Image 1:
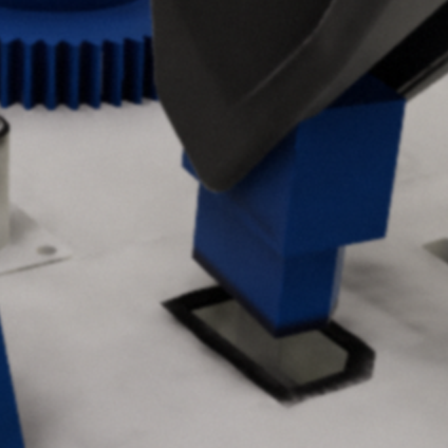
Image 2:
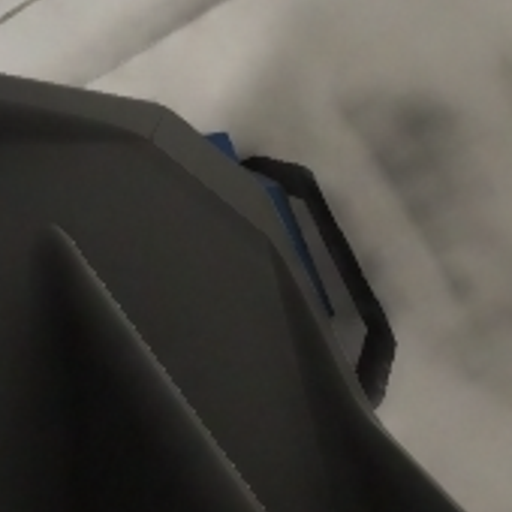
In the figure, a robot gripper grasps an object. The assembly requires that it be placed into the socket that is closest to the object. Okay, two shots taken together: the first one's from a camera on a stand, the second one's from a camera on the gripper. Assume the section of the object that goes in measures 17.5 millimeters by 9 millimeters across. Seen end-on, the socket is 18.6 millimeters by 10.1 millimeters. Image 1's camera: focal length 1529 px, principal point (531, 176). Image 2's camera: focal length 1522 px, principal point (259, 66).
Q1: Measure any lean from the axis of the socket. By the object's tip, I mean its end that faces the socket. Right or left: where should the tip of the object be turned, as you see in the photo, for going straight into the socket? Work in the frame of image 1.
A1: right
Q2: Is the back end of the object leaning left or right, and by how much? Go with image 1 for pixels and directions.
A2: Right, 2°
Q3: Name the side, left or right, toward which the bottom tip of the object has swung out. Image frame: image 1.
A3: left
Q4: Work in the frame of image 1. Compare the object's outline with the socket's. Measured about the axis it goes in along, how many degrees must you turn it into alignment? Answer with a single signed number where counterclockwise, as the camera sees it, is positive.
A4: +5 degrees
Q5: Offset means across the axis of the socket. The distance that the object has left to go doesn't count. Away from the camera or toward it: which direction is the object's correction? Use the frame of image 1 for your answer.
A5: Toward the camera.
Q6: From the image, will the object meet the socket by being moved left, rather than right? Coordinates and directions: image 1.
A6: No
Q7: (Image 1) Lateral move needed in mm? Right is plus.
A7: 0.9 mm
